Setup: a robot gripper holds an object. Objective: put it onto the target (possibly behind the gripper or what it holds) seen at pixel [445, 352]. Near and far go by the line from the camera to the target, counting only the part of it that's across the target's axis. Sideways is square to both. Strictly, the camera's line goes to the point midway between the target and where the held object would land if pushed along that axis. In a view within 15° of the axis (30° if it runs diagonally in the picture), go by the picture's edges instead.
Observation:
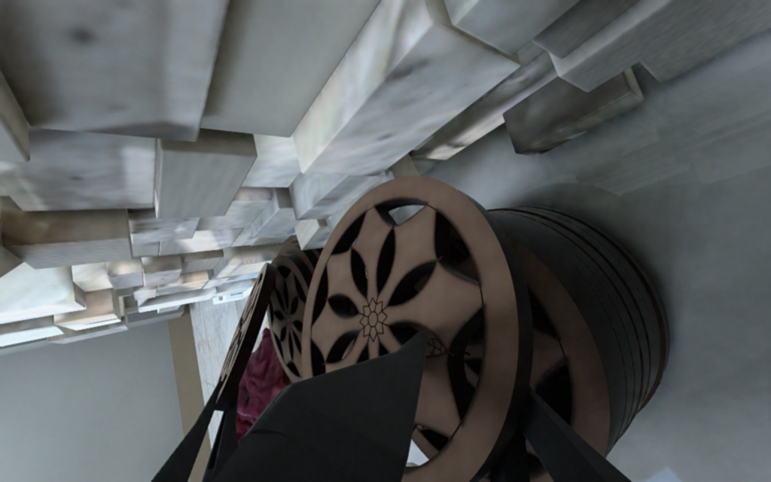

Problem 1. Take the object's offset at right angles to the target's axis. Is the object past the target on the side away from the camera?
Yes

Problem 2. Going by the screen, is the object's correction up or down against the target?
The correction is down on the screen.

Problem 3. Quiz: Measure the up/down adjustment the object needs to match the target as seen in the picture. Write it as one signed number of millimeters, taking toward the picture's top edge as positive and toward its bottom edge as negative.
-23 mm

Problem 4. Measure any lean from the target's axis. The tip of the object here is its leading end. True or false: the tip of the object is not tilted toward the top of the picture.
True

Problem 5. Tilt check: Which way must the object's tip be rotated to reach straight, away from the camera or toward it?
The tip must be rotated 9° toward the camera.
